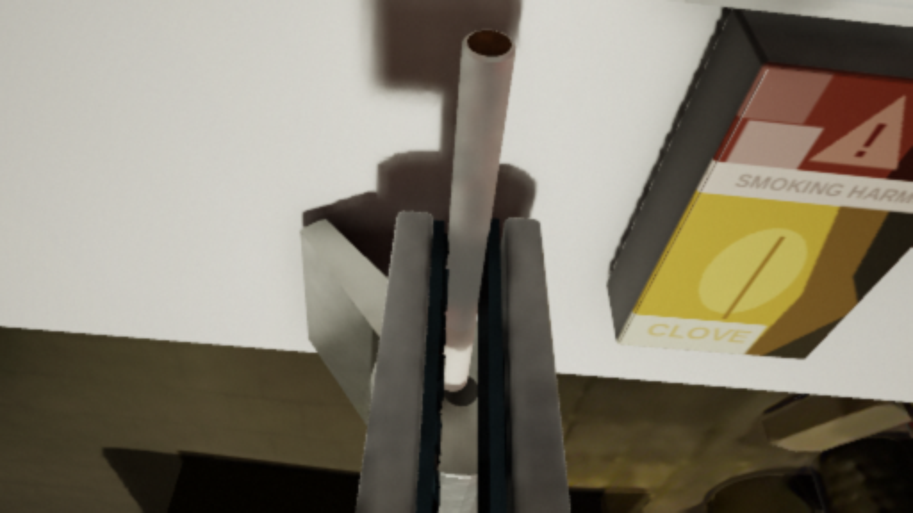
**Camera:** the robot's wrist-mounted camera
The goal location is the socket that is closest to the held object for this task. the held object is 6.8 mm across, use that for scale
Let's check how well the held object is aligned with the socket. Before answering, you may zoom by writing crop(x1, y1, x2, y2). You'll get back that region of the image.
crop(360, 310, 540, 490)
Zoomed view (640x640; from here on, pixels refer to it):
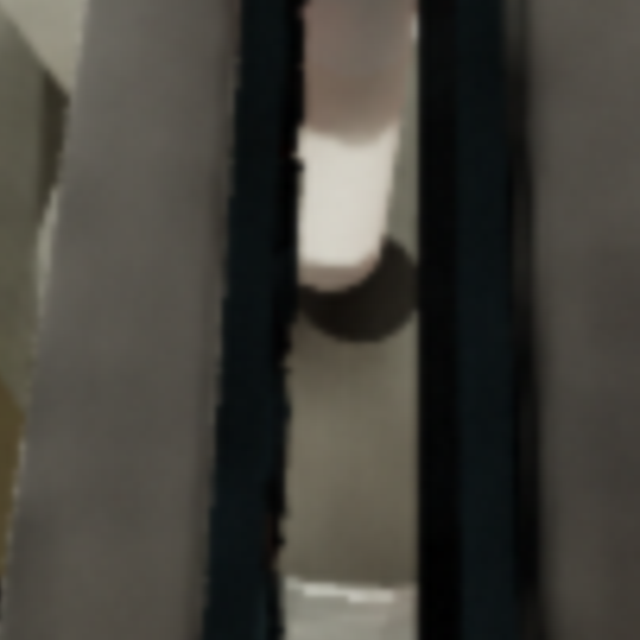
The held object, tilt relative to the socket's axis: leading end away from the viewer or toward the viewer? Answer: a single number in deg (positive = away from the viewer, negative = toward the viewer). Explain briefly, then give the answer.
If it were straight, the held object would be seen about 31° from end-on
It's seen about 28° from end-on
Its tail end leans 31 - 28 = 3° toward the viewer, so its leading end points away from the viewer
Answer: 3
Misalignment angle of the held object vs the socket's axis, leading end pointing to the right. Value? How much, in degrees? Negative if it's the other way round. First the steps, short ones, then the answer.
Leading end at [328, 245]
20 mm back along its center line: [346, 81]
If it were straight, that would be at [370, 68]
The difference has a component of 20.1 px to the left
At about 17.22 px/mm, that's 20.1 / 17.22 = 1.2 mm
Its tail end leans asin(1.2 / 20) = 3° that way, so its leading end points to the right
Answer: 3
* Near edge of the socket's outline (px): [341, 340]
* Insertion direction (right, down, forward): [-0.13, 0.66, 0.74]
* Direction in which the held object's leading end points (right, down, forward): [-0.06, 0.62, 0.78]
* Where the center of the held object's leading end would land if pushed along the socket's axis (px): [321, 272]
